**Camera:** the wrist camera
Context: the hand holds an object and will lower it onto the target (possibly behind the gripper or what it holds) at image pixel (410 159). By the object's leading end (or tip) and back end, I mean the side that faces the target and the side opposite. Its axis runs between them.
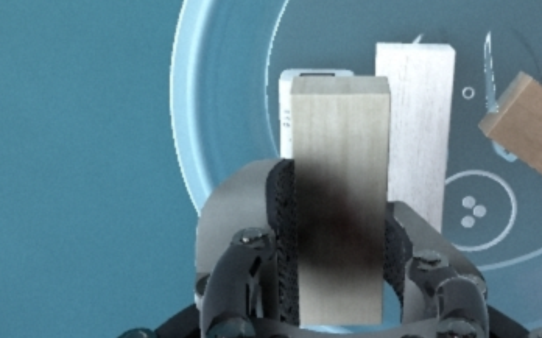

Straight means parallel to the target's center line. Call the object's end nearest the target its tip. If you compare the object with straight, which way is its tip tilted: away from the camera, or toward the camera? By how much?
Toward the camera, 9 degrees
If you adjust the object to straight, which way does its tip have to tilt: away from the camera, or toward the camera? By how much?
Away from the camera, 9 degrees
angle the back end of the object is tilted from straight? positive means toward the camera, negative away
-9°
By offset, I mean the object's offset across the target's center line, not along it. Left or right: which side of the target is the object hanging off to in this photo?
left
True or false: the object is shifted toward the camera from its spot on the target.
True
